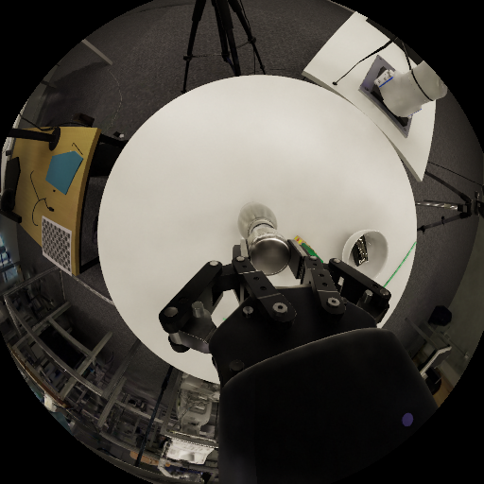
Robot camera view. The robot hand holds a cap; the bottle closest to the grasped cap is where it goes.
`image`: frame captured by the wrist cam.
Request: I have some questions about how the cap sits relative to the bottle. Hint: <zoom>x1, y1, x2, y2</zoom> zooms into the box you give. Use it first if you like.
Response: <zoom>200, 190, 300, 290</zoom>
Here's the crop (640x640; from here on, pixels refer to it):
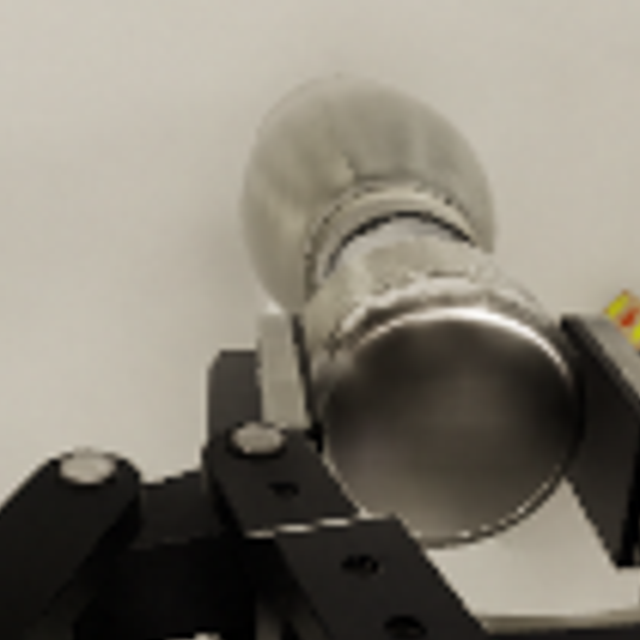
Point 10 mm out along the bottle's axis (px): (412, 309)
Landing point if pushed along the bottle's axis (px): (394, 304)
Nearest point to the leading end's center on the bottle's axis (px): (432, 348)
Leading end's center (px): (417, 357)
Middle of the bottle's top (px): (406, 297)
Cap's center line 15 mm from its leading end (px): (436, 399)

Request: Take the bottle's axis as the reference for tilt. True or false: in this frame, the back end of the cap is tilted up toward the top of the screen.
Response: False

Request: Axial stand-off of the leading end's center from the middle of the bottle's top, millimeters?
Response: Unclear when looking along the axis: probably 29 to 51 mm. A look from the side would settle it.
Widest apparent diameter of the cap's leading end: 256 px
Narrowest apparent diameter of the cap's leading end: 229 px
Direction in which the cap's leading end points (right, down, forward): [-0.06, -0.37, 0.93]
